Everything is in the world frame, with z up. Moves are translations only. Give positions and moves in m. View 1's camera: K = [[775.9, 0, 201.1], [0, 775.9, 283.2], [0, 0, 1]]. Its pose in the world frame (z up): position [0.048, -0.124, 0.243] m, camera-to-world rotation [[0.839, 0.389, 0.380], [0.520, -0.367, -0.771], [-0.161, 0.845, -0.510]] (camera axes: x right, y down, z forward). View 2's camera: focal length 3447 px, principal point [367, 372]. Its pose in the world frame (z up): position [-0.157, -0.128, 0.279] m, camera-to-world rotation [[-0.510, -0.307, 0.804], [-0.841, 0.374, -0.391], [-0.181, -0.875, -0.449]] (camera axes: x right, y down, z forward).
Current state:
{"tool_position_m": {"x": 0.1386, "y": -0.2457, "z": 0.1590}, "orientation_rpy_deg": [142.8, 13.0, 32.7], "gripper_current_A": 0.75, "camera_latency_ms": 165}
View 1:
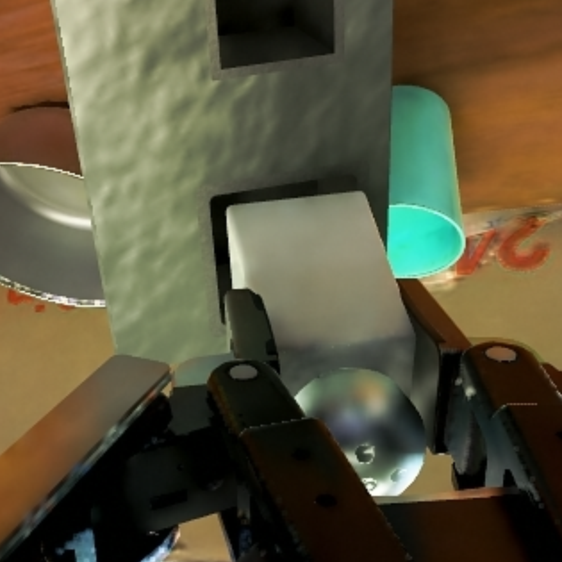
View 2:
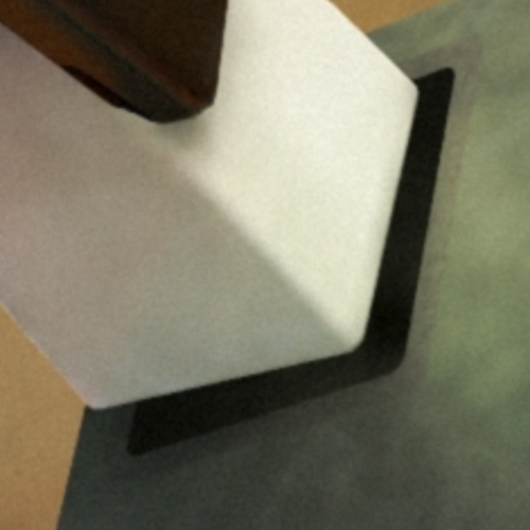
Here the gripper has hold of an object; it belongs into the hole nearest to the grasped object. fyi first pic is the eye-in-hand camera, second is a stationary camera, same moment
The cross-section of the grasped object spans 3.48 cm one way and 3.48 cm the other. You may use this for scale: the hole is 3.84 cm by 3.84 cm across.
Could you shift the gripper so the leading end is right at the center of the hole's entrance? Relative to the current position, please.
{"x": -0.0014, "y": -0.0027, "z": -0.0020}
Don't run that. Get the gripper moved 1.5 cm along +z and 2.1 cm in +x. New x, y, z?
{"x": 0.1596, "y": -0.2457, "z": 0.1740}
